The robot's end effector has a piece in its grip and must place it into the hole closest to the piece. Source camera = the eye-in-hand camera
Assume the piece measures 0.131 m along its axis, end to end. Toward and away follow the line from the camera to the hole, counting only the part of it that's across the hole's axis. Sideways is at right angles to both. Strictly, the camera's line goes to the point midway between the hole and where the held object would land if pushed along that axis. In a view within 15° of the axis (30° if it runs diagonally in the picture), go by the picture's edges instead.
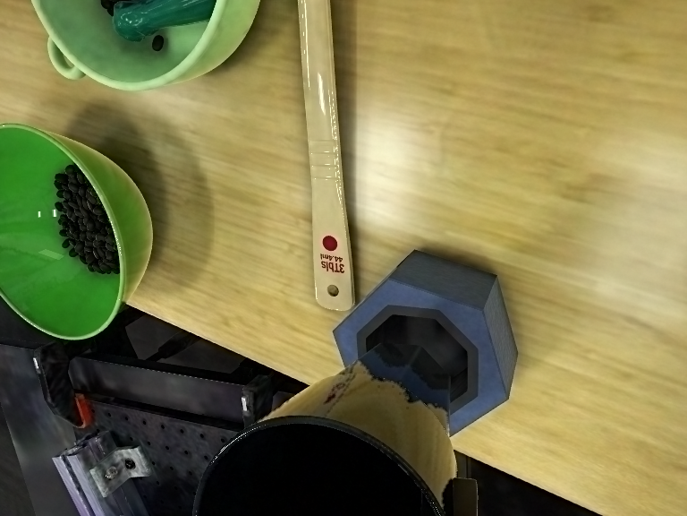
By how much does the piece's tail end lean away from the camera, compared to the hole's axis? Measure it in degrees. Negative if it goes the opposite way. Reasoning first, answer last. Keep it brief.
If it were straight, the piece would be seen about 38° from end-on
It's seen about 22° from end-on
Its tail end leans 38 - 22 = 16° nearer to the camera, so its leading end points further from the camera
Final answer: -16
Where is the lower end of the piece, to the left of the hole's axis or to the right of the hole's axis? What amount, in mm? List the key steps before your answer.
Leading end at (400, 391), hole at (415, 363)
Gap along the axis ≈ 29.4 mm
Pushed straight in, it lands at (416, 363)
Its miss has a component of 0.8 px to the right
Scale that way ≈ 1.8 px/mm
Offset = 0.8 / 1.8 = 0.4 mm
Final answer: 0.4 mm right
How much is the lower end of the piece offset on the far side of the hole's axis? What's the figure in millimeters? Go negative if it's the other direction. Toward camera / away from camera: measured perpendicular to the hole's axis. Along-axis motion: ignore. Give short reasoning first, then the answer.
Leading end at (400, 391), hole at (415, 363)
Gap along the axis ≈ 29.4 mm
Pushed straight in, it lands at (416, 363)
Its miss has a component of 0.5 px nearer to the camera
Scale that way ≈ 1.47 px/mm
Offset = 0.5 / 1.47 = 0.3 mm
Final answer: -0.3
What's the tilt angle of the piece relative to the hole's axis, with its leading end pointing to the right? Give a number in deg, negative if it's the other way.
0
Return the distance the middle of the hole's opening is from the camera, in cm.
29.6 cm
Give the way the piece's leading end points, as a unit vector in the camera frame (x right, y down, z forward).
[0.29, -0.08, 0.95]
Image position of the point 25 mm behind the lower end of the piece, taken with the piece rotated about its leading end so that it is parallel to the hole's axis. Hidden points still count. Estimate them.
(384, 420)
